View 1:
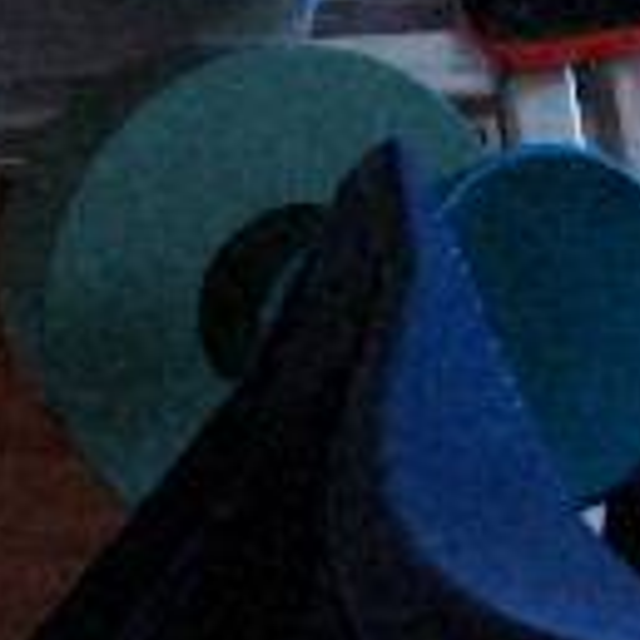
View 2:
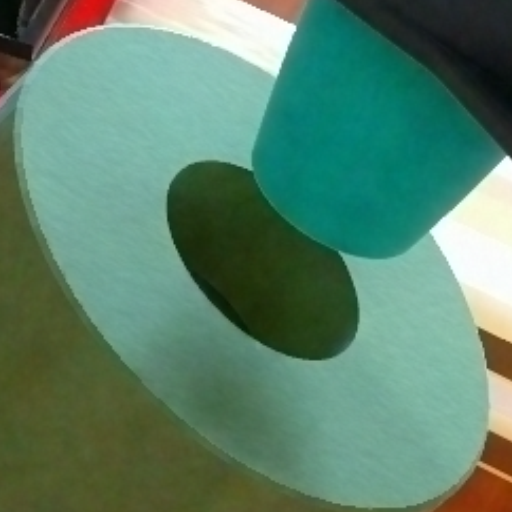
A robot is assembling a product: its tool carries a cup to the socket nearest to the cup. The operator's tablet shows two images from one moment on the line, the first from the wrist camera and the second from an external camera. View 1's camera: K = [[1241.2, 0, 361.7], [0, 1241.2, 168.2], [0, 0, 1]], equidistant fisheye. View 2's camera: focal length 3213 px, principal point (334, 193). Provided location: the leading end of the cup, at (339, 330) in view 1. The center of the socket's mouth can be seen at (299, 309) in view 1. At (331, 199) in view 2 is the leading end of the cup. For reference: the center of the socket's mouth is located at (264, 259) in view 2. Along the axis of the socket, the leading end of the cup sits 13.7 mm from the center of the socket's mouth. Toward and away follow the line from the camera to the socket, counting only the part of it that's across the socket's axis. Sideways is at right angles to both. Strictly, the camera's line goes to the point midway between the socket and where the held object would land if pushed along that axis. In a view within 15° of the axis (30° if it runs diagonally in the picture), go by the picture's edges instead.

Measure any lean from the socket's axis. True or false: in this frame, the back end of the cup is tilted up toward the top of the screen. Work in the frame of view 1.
True

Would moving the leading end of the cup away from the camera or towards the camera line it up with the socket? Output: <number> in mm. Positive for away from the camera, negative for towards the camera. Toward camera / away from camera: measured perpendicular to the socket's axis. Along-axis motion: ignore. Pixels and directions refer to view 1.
-0.6

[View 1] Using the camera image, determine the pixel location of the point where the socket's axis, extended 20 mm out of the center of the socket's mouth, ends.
(354, 338)

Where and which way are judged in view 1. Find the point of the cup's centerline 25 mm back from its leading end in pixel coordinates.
(426, 330)

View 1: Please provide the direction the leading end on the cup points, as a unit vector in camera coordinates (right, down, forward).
[-0.45, 0.11, 0.88]

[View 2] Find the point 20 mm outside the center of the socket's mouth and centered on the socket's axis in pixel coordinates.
(358, 171)

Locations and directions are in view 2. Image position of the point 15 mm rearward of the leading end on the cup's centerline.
(385, 114)

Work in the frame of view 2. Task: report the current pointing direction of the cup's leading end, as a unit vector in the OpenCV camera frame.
[-0.47, 0.73, 0.49]

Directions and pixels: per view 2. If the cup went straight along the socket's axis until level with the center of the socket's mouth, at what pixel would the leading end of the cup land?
(266, 258)

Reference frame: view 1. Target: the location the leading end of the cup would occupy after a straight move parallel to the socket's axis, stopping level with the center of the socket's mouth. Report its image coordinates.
(302, 310)
